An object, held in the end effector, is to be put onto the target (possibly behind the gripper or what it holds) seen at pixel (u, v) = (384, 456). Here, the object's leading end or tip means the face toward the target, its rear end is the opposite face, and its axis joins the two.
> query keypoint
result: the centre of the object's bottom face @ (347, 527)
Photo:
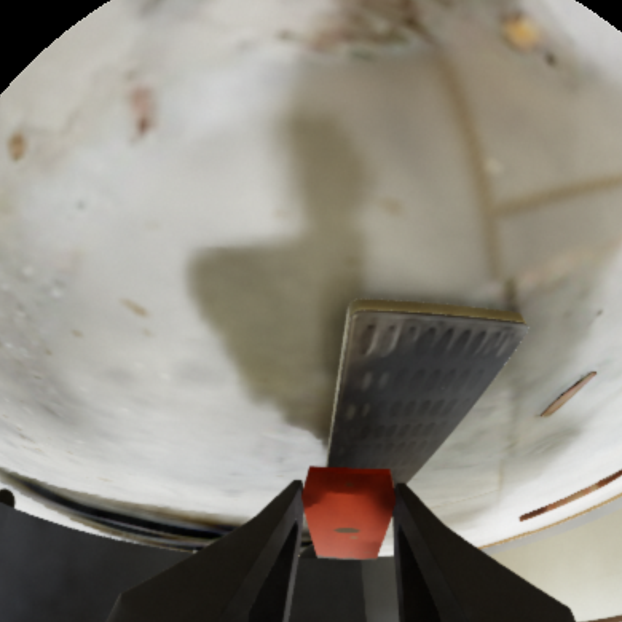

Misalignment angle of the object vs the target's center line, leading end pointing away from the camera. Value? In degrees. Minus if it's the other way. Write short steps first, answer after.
If it were straight, the object would be seen about 81° from end-on
It's seen about 69° from end-on
Its rear end leans 81 - 69 = 12° closer to the camera, so its leading end points farther from the camera
So: 12
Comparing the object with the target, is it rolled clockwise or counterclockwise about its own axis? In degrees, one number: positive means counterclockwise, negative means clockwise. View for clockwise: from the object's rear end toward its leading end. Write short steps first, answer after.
Across its leading end, its midline runs from (309, 525) to (386, 528)
Matched to the target, that would run from (309, 524) to (385, 530)
So it's rolled about 6° counterclockwise
So: 6
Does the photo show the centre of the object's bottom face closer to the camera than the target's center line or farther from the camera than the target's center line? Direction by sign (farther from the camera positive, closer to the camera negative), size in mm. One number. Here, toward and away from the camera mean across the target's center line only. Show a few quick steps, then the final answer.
Leading end at (347, 527), target at (384, 456)
Gap along the axis ≈ 29.3 mm
Pushed straight on, it lands at (343, 467)
Its miss has a component of 6.1 px farther from the camera
Scale that way ≈ 0.75 px/mm
Offset = 6.1 / 0.75 = 8.1 mm
So: 8.1
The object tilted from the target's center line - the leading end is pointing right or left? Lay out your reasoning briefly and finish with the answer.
Leading end at (347, 527)
10 mm back along its center line: (346, 548)
If it were straight, that would be at (349, 549)
The difference has a component of 2.4 px left
At about 2.33 px/mm, that's 2.4 / 2.33 = 1.0 mm
Its rear end leans asin(1.0 / 10) = 6° that way, so its leading end points right
So: right
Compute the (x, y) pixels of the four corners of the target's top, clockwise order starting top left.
(349, 310), (534, 324), (393, 498), (321, 503)
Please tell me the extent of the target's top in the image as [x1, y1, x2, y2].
[321, 310, 534, 503]
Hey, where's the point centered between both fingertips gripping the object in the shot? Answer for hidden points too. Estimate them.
(348, 494)
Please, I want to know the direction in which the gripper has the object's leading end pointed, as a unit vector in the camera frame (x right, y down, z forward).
[0.05, -0.67, 0.74]
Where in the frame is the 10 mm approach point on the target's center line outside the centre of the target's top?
(386, 477)
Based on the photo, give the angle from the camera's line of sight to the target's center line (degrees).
69
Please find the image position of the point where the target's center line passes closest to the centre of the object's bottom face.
(392, 520)
